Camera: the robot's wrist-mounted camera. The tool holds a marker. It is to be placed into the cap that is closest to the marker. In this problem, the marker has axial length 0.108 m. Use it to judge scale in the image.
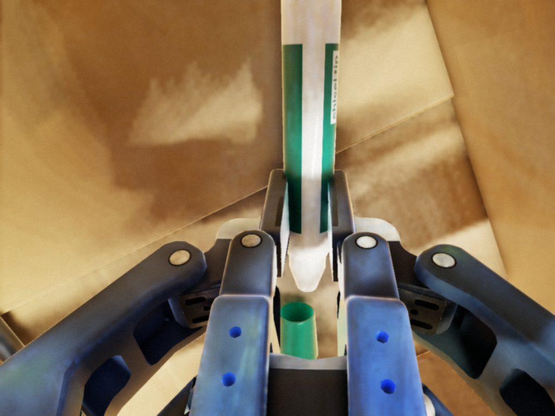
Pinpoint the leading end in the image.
(307, 286)
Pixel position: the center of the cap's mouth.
(296, 311)
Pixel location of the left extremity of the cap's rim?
(280, 311)
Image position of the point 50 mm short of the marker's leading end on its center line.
(308, 168)
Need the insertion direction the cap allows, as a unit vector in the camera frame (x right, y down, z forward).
[0.04, 0.94, 0.33]
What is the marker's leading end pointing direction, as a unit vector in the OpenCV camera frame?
[0.02, 0.92, 0.39]
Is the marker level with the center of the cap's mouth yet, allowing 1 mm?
No
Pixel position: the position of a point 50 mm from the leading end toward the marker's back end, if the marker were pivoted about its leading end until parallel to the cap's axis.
(305, 166)
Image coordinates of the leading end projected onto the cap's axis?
(295, 276)
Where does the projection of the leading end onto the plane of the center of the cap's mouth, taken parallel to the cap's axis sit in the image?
(307, 322)
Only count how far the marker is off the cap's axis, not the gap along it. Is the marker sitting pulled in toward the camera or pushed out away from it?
Pulled in toward the camera, 8 mm.
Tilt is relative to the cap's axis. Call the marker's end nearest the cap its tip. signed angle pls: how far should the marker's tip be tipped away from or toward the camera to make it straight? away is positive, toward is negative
-4°
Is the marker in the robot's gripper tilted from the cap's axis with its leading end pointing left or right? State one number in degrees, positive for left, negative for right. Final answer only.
1
